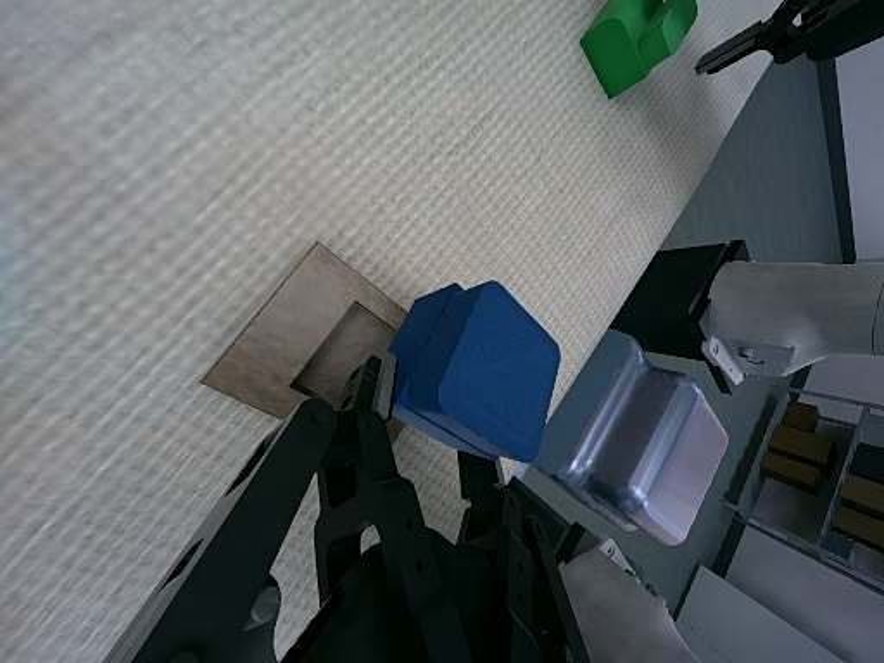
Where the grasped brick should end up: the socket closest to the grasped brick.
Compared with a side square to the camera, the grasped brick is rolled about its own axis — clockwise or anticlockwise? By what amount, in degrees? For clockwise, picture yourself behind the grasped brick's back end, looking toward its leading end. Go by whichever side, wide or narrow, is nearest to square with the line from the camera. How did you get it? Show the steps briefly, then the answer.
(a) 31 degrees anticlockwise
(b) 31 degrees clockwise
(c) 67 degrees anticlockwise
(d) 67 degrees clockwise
Across its leading end, its midline runs from [409, 424] to [452, 329]
Square to the camera, that would run from [434, 429] to [431, 320]
So it's rolled about 31° clockwise
Final answer: b
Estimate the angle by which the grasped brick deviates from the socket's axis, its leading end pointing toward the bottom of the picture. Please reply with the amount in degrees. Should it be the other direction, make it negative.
14
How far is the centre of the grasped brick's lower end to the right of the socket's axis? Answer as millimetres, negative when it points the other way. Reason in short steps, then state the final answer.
Leading end at [432, 373], socket at [366, 368]
Gap along the axis ≈ 35.8 mm
Pushed straight in, it lands at [411, 360]
Its miss has a component of 45.6 px to the right
Scale that way ≈ 1.47 px/mm
Offset = 45.6 / 1.47 = 31.0 mm
Final answer: 31.0
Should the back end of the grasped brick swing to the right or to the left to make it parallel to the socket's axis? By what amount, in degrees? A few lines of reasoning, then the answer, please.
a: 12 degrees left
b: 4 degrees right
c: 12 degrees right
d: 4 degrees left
Leading end at [432, 373]
50 mm back along its center line: [497, 371]
If it were straight, that would be at [481, 403]
The difference has a component of 19.3 px to the right
At about 1.93 px/mm, that's 19.3 / 1.93 = 10.0 mm
Its back end leans asin(10.0 / 50) = 12° that way, so its leading end points to the left
Final answer: a
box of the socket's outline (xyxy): [288, 299, 429, 432]
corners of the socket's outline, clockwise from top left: [355, 299], [429, 354], [376, 432], [288, 386]
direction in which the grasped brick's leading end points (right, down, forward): [-0.60, 0.13, 0.79]
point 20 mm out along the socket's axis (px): [373, 377]
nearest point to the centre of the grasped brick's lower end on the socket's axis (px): [379, 384]
